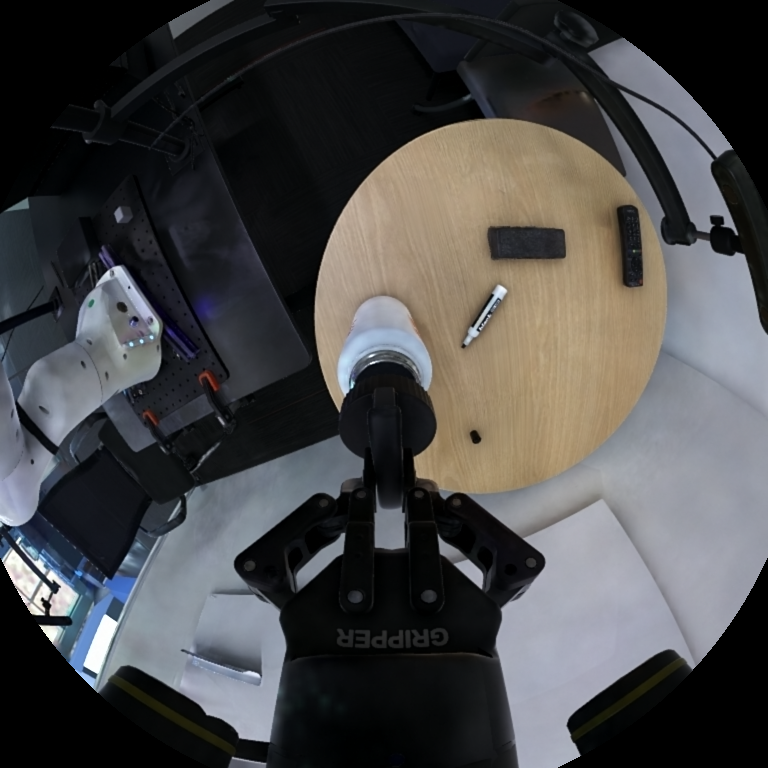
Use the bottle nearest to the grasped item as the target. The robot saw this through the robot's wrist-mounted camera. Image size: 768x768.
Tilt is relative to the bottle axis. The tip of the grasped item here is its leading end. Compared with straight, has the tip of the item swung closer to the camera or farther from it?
closer

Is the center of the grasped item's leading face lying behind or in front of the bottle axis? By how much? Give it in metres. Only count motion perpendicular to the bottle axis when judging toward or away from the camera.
Behind, 0.0008 m

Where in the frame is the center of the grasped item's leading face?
(387, 412)

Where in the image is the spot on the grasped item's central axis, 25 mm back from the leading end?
(387, 435)

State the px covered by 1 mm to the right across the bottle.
1.2

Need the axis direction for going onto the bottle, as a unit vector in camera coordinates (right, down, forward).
[-0.02, -0.44, 0.90]

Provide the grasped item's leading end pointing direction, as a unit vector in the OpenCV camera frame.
[-0.01, -0.55, 0.83]

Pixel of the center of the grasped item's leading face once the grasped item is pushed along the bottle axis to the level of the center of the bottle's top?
(386, 392)

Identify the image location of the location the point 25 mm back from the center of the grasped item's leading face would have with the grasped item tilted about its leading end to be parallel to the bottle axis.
(388, 431)
